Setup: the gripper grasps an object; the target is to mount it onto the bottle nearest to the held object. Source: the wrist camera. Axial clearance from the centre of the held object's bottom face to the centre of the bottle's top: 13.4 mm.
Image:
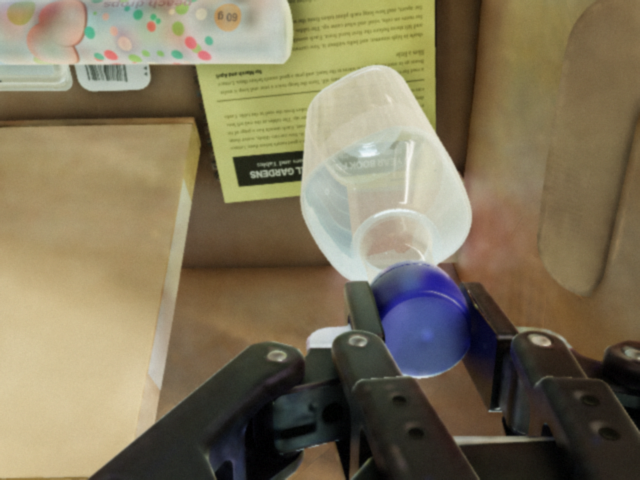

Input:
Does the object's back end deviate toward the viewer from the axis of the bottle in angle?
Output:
Yes
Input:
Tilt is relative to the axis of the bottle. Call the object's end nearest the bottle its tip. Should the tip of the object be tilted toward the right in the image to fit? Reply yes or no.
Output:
yes
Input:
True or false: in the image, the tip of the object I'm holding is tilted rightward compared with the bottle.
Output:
False
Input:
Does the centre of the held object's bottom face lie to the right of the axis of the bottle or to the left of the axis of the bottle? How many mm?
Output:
Right, 0.5 mm
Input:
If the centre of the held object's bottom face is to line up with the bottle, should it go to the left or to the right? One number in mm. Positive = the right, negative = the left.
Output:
-0.5
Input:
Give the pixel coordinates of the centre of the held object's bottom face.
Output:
[409, 300]
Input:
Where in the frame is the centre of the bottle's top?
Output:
[402, 277]
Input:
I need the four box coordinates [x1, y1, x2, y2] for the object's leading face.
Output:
[364, 258, 455, 339]
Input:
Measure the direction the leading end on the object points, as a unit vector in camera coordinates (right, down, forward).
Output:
[-0.01, -0.37, 0.93]
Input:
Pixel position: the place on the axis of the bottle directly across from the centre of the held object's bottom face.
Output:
[408, 301]
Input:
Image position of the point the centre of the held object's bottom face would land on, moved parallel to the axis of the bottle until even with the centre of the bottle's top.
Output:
[404, 277]
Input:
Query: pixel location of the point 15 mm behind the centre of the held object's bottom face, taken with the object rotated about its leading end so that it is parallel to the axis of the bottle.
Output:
[417, 330]
